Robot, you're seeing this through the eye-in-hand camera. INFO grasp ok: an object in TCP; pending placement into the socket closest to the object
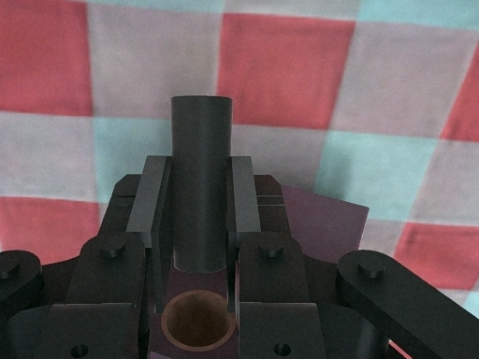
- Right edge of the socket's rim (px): (231, 318)
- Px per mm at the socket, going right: 3.7
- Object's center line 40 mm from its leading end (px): (201, 115)
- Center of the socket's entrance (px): (198, 319)
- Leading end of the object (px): (200, 267)
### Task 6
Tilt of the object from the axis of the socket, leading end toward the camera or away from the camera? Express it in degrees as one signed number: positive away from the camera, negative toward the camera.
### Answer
-34
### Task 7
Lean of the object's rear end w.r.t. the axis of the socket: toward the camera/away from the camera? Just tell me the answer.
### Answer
Away
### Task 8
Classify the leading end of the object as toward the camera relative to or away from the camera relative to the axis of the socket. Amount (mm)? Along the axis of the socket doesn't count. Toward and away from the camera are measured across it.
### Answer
Away, 6 mm
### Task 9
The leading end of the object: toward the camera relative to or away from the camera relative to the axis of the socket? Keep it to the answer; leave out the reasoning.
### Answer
Away
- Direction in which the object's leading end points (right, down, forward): [-0.01, 1.00, 0.08]
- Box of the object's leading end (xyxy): [173, 261, 226, 274]
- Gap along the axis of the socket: 14 mm
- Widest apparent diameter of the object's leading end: 53 px
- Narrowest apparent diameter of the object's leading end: 13 px
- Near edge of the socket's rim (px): (198, 347)
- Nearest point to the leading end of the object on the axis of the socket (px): (198, 285)
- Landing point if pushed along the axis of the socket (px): (200, 301)
